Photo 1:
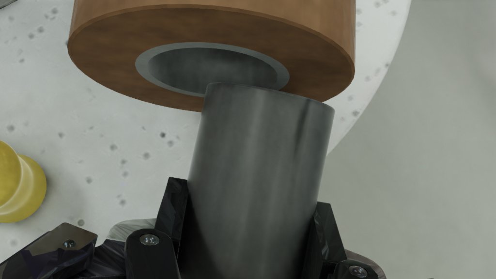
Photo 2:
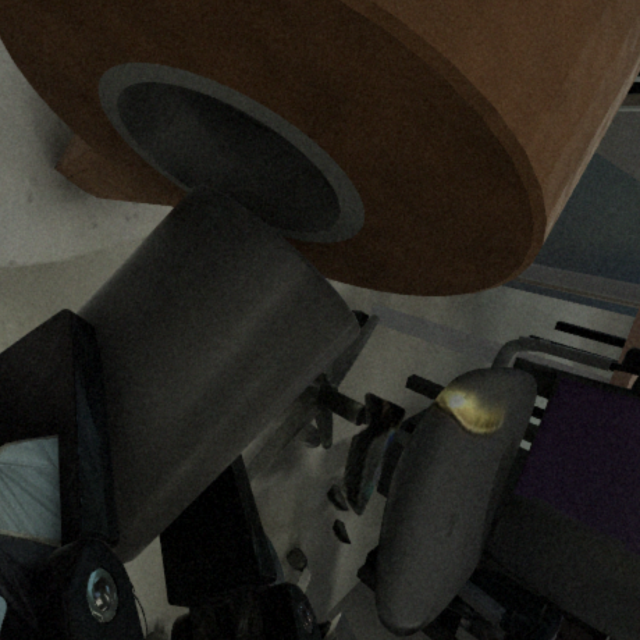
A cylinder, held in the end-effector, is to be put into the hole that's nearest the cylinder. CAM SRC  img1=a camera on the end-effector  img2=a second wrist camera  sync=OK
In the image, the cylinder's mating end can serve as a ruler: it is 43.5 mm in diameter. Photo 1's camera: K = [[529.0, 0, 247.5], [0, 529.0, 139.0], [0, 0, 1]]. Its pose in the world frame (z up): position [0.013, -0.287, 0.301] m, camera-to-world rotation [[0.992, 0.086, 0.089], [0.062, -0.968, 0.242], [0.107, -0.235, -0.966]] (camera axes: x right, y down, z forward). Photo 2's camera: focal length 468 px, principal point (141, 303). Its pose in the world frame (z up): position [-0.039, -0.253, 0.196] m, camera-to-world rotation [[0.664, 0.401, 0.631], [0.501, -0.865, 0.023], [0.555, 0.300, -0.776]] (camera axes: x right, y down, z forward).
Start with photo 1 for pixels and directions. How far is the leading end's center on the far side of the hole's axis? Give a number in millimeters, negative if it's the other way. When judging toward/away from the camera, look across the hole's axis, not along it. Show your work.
Photo 1: leading end at (271, 97), hole at (212, 74)
Photo 2: leading end at (272, 259), hole at (222, 167)
Let g be the gap along the axis, d the offset away from photo 1's camera, and s the offset to the right in photo 1
s ≈ 20.2 mm
In photo 1 it looks 5.9 mm out along the axis: 0.94 g + 0.35 d - 0.02 s = 5.9
In photo 2 it looks 18.1 mm across the axis (right is positive): -0.58 d + 0.82 s = 18.1
Solving: g = 7.7 mm, d = -2.6 mm
Final answer: -2.6

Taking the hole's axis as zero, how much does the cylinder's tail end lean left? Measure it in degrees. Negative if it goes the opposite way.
8

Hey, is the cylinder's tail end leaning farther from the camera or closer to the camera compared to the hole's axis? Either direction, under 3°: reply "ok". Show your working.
If it were straight, the cylinder would be seen about 71° from end-on
It's seen about 83° from end-on
Its tail end leans 83 - 71 = 12° farther from the camera, so its leading end points closer to the camera
Final answer: farther
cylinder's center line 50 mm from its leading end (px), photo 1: (241, 244)
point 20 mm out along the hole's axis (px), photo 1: (208, 130)
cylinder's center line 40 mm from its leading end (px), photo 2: (137, 399)
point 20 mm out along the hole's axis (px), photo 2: (168, 262)
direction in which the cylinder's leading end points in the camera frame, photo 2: [0.69, -0.72, -0.08]
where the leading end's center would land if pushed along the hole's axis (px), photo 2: (291, 226)
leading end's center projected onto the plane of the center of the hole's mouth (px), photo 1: (272, 75)

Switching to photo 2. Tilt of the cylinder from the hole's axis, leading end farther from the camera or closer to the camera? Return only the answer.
closer

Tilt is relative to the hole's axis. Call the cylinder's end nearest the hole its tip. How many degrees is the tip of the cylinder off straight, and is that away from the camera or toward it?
4°, toward the camera
